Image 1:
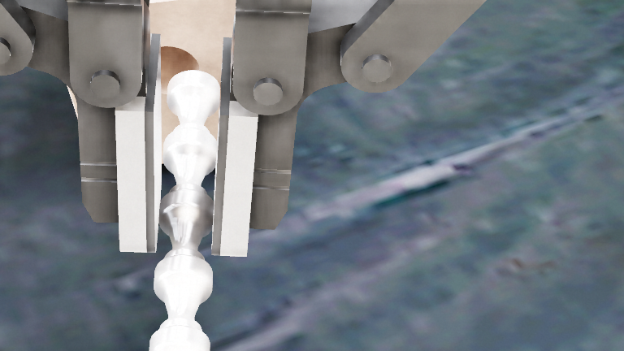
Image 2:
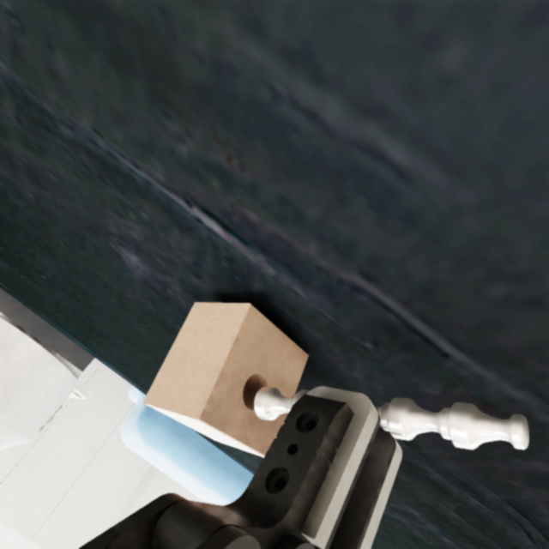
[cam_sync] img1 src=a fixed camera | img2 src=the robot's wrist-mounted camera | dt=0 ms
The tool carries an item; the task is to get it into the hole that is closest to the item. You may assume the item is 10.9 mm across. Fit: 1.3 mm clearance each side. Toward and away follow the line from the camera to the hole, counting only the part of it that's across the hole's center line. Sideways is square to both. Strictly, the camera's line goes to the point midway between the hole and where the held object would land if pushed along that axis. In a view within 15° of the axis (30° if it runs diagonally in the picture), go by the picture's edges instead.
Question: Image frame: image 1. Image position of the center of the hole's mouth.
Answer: [168, 70]
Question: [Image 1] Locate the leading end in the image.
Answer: [194, 87]
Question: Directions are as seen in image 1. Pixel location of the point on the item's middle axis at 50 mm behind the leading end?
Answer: [183, 277]
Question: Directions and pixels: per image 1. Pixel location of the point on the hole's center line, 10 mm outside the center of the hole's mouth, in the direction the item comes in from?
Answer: [165, 101]
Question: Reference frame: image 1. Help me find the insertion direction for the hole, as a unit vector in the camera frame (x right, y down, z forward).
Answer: [0.00, -0.69, 0.72]
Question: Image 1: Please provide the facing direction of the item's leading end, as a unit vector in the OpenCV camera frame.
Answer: [-0.01, -0.75, 0.66]
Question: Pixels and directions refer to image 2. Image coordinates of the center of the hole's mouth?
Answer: [255, 391]
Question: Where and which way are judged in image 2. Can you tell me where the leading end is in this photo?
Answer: [263, 402]
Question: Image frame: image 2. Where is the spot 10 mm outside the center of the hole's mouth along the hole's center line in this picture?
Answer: [274, 395]
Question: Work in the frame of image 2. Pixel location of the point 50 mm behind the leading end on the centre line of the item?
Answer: [400, 418]
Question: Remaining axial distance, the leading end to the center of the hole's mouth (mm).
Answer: 12.8 mm
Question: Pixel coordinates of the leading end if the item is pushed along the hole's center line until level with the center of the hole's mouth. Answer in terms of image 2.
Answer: [238, 397]
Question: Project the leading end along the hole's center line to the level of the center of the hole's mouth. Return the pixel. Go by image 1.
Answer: [197, 48]
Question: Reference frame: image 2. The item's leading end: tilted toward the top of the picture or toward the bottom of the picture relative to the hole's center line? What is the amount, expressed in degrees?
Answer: Down, 5 degrees
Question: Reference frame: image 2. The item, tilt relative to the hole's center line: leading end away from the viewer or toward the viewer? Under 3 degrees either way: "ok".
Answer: ok
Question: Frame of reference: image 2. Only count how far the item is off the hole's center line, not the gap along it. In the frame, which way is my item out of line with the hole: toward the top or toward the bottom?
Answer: bottom
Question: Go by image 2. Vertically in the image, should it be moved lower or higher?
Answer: Higher
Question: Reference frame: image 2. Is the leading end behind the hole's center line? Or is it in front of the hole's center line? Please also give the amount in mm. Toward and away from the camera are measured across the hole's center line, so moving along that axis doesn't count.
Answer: In front, 8.4 mm
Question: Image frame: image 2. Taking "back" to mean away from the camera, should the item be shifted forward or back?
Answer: back
